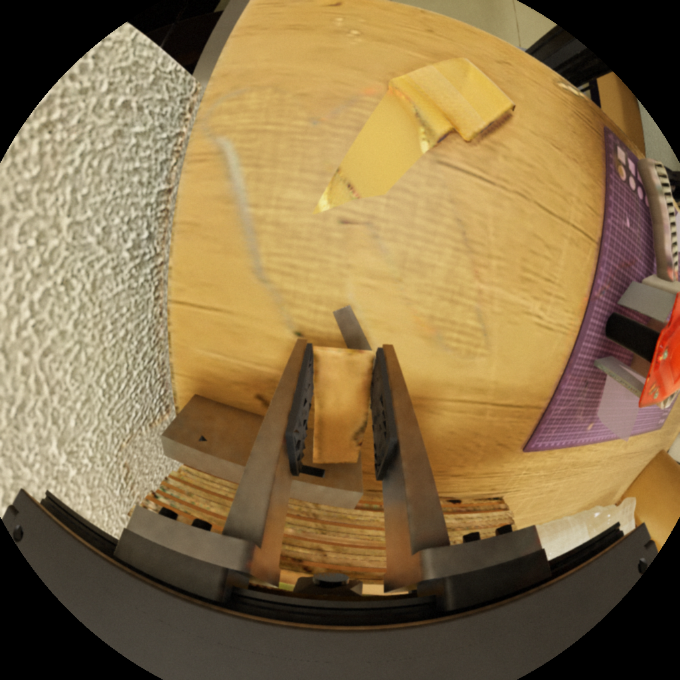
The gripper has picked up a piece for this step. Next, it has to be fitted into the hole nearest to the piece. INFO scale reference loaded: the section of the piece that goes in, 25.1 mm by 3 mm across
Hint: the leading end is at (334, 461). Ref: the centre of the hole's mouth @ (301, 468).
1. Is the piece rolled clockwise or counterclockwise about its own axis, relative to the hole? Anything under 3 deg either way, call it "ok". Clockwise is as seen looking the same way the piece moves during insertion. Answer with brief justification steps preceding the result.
Across its leading end, its midline runs from (313, 462) to (356, 460)
Matched to the hole, that would run from (313, 459) to (356, 463)
So it's rolled about 7° counterclockwise
Answer: Counterclockwise

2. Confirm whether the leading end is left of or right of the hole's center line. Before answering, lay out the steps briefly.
Leading end at (334, 461), hole at (301, 468)
Gap along the axis ≈ 12.4 mm
Pushed straight in, it lands at (329, 474)
Its miss has a component of 28.9 px right
Scale that way ≈ 1.7 px/mm
Offset = 28.9 / 1.7 = 17.0 mm
Answer: Right

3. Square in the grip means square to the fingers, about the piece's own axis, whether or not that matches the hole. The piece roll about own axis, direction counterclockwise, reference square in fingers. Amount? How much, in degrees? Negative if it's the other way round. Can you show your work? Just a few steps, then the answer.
Across its leading end, its midline runs from (313, 462) to (356, 460)
Square in the fingers, that would run from (313, 459) to (356, 463)
So it's rolled about 7° counterclockwise
Answer: 7

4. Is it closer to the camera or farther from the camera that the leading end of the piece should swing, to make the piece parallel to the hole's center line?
Closer

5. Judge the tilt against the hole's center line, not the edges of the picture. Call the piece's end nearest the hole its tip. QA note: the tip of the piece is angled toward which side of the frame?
Right

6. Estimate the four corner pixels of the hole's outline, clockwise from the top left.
(278, 458), (325, 469), (324, 477), (276, 466)

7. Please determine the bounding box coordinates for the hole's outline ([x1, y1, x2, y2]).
[276, 458, 325, 477]

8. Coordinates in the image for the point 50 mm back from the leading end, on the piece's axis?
(341, 398)

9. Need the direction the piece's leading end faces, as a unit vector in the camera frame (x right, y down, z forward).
[-0.07, 0.86, 0.50]

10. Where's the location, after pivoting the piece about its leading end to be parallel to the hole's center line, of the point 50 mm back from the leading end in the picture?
(362, 390)

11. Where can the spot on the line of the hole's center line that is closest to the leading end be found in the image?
(305, 455)
